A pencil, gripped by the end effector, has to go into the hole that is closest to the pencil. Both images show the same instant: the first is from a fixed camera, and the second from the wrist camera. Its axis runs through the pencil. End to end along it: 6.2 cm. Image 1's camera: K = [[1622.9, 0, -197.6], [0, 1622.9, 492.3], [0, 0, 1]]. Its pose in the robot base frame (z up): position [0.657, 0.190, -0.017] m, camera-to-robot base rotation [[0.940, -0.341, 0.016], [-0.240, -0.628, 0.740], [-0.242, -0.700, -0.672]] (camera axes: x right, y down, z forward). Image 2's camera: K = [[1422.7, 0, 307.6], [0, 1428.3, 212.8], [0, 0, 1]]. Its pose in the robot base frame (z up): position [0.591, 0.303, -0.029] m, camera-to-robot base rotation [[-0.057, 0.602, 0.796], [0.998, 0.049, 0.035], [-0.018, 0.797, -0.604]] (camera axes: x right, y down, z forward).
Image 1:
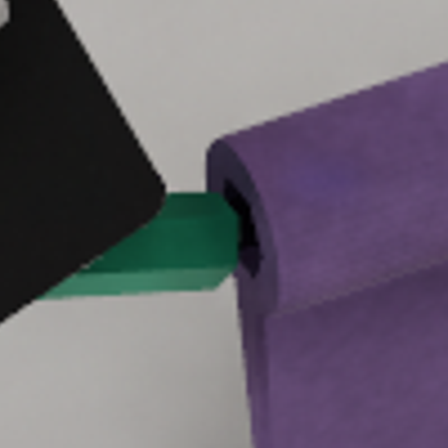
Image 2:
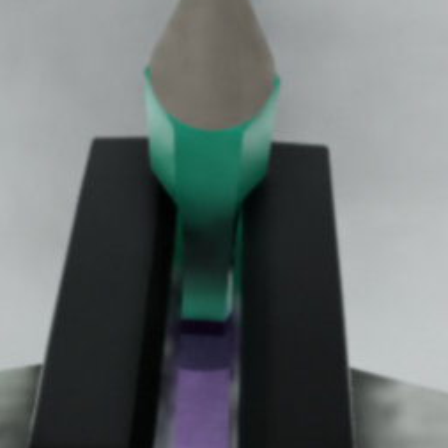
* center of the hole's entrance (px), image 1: [241, 229]
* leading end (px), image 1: [221, 240]
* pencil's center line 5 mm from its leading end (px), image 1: [167, 242]
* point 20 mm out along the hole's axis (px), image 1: [18, 303]
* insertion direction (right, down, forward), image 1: [0.95, -0.32, -0.01]
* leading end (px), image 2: [204, 283]
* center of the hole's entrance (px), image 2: [202, 298]
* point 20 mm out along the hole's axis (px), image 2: [211, 164]
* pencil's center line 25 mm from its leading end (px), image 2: [207, 195]
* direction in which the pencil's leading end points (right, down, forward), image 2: [-0.08, 0.31, 0.95]
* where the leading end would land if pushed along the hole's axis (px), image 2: [203, 294]
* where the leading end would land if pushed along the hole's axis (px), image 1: [241, 233]

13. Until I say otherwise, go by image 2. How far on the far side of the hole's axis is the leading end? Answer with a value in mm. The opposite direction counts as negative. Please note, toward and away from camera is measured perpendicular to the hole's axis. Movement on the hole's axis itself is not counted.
0.5

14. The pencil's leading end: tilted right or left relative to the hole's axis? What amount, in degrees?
0°

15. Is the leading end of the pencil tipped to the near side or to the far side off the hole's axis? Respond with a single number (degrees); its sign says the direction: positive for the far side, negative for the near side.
19

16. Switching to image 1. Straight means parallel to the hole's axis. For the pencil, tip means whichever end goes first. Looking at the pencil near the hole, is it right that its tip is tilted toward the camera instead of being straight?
No

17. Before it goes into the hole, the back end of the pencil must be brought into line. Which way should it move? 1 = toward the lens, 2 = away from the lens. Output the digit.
2
